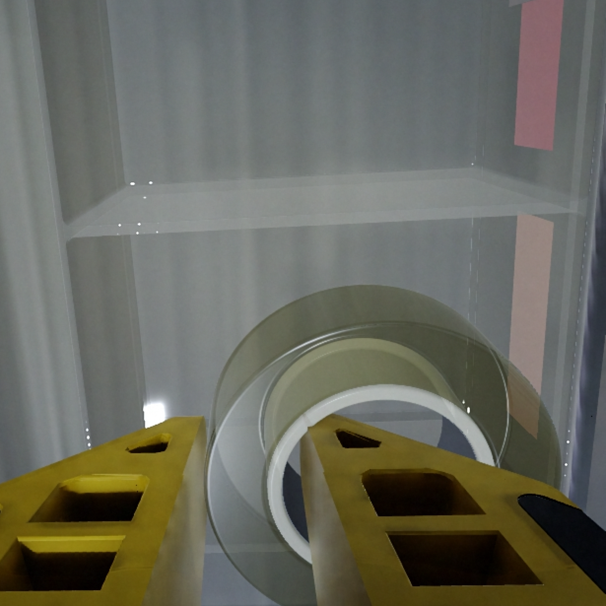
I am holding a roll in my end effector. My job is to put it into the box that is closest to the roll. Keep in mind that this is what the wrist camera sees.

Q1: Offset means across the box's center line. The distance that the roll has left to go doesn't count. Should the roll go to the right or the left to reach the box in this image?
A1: The left
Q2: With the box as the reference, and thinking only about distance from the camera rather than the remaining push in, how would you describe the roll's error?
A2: Further from the camera than the target
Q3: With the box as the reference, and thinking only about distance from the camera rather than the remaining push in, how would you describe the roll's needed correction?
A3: Closer to the camera
